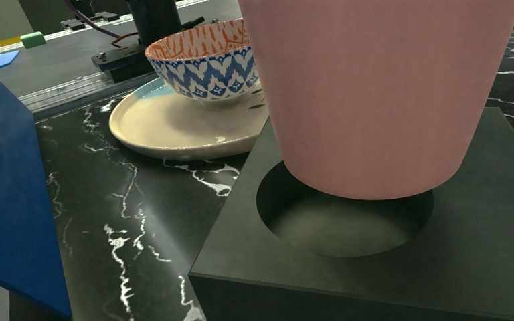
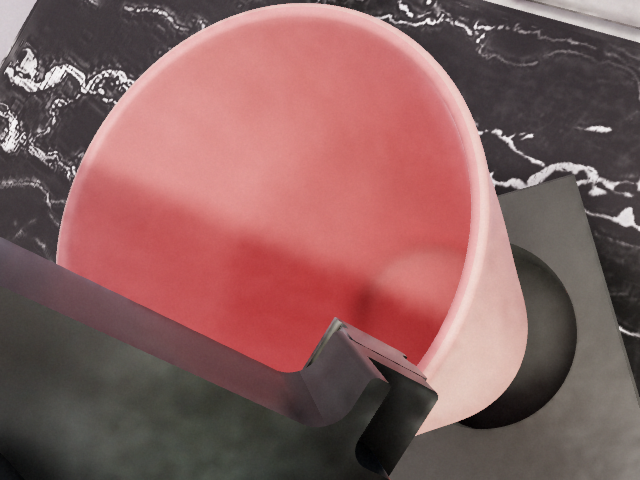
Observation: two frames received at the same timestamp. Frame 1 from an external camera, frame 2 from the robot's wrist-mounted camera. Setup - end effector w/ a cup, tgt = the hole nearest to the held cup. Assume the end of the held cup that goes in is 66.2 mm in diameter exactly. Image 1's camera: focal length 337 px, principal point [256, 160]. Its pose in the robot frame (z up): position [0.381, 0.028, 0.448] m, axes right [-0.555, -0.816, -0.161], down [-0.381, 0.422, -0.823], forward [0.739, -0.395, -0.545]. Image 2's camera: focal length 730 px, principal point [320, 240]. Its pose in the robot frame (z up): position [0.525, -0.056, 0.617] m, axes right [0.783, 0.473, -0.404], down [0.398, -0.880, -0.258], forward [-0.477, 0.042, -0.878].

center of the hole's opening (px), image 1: [339, 189]
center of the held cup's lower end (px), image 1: [365, 146]
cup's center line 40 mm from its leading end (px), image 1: [367, 30]
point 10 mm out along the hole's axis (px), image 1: [338, 169]
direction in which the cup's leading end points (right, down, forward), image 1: [0.16, 0.82, 0.54]
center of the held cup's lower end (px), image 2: [435, 329]
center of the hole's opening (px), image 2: [476, 330]
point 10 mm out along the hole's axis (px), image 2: [470, 326]
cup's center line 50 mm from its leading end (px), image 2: [387, 302]
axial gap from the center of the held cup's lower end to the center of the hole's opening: 2.0 cm
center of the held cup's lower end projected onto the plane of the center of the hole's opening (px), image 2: [450, 338]
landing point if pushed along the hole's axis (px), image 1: [365, 189]

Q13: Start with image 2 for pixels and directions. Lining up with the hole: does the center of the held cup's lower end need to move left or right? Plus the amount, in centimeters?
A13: right, 1.0 cm

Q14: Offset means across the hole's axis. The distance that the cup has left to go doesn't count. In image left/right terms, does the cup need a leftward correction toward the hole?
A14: No

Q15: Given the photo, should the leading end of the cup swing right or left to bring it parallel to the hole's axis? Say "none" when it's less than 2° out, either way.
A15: none

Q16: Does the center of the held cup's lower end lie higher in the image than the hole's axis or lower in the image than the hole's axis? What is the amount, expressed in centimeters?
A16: lower, 0.2 cm

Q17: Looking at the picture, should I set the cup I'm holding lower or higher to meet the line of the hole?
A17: higher
